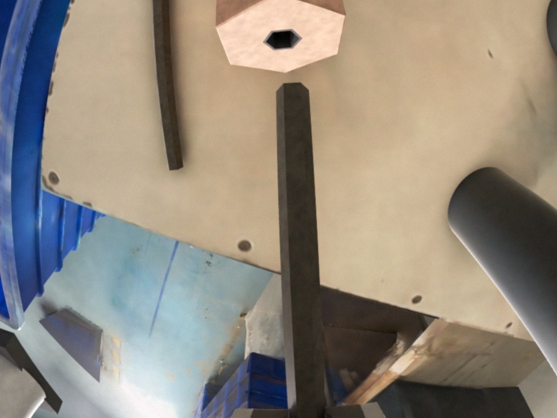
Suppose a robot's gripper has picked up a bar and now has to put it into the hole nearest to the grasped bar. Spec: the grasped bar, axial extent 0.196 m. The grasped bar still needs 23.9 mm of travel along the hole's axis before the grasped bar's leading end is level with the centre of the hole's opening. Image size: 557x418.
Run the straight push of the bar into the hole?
No. Tilt the bar's rear end 3 degrees right and 7 degrees farther from the camera, pivoting on its leading end. Move the bar 1.4 mm left and 4.7 mm farther from the camera. Then slide it straight in.
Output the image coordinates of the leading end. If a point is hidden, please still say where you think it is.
(292, 90)
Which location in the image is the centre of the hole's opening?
(282, 40)
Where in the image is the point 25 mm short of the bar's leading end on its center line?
(295, 164)
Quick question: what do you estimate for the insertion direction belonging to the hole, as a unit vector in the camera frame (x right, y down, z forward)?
[-0.10, -0.99, 0.02]
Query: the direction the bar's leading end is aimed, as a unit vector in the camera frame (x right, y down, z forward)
[-0.05, -0.99, 0.14]
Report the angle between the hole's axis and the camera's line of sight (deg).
53
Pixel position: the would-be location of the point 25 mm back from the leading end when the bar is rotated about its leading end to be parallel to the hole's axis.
(300, 167)
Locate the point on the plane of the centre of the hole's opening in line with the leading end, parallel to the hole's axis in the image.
(285, 31)
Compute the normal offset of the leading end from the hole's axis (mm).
4.9
